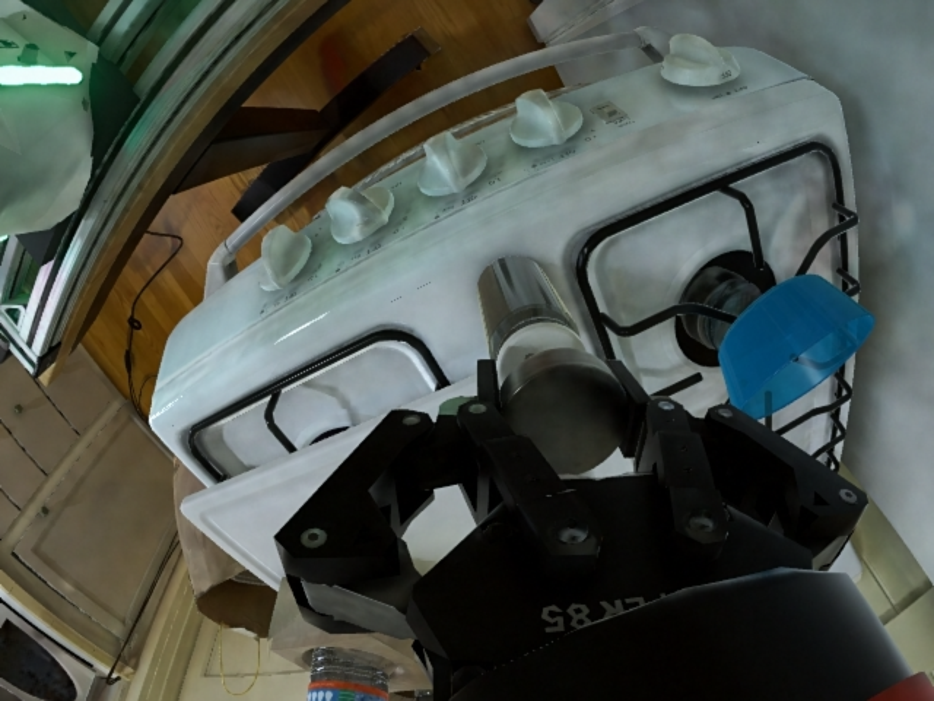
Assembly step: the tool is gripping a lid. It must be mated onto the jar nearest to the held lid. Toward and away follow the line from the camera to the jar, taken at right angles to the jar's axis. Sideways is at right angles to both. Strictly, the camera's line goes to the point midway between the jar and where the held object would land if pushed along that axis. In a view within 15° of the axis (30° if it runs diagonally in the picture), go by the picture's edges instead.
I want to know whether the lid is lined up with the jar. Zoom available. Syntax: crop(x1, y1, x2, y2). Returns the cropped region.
crop(450, 290, 680, 520)
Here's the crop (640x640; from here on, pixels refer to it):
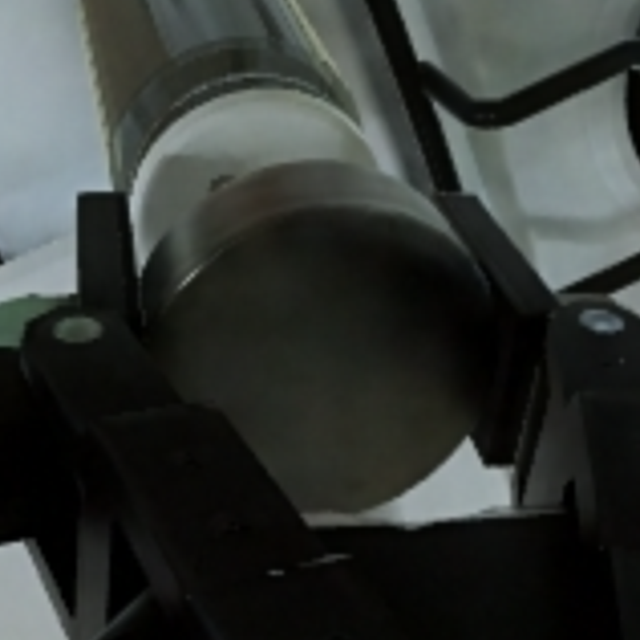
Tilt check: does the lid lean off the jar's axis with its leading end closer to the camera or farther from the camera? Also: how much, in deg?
farther, 8 degrees
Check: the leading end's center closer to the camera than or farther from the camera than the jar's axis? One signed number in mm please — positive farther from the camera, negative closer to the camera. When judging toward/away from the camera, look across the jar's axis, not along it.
-7.7
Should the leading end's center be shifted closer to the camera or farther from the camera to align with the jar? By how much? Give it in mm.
farther, 7.7 mm
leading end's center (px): (301, 319)
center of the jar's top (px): (262, 221)
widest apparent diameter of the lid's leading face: 346 px
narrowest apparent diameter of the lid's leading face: 295 px
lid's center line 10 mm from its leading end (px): (317, 361)
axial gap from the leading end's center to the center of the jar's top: 34.6 mm
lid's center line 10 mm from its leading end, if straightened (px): (319, 370)
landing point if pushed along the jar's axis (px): (249, 180)
